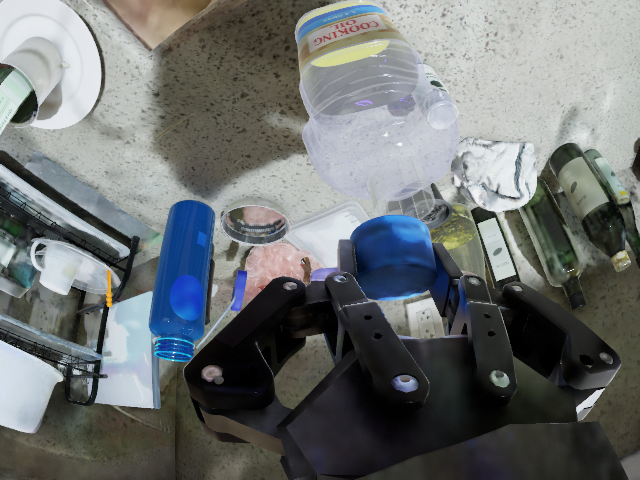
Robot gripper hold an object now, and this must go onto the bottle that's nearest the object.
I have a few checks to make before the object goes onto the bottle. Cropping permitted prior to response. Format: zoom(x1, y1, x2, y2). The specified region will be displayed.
zoom(290, 160, 480, 350)
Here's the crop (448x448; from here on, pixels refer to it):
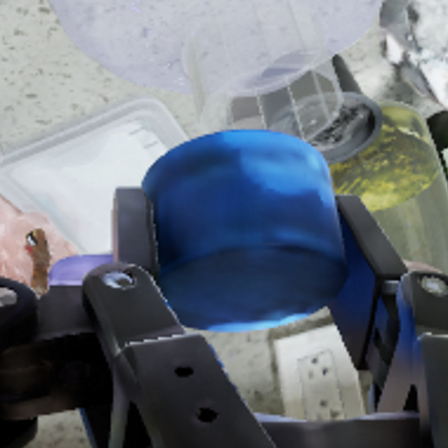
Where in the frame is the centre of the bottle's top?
(271, 112)
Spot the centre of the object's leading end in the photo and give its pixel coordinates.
(234, 183)
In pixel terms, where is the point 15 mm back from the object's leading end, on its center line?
(241, 244)
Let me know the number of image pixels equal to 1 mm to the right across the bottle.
4.1
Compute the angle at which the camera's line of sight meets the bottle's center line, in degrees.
54
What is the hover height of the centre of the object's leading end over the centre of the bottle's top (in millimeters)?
22.1
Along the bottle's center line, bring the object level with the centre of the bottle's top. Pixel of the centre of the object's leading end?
(217, 104)
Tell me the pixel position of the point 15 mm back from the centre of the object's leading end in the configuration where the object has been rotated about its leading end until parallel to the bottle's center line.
(246, 243)
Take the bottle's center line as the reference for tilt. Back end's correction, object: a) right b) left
a
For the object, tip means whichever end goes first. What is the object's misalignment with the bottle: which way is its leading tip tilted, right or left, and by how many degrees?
Right, 4 degrees
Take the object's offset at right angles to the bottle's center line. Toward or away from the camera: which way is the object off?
Toward the camera
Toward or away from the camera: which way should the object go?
Away from the camera
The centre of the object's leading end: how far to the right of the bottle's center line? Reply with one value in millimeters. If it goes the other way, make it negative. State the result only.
-12.2
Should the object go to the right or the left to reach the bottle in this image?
The right
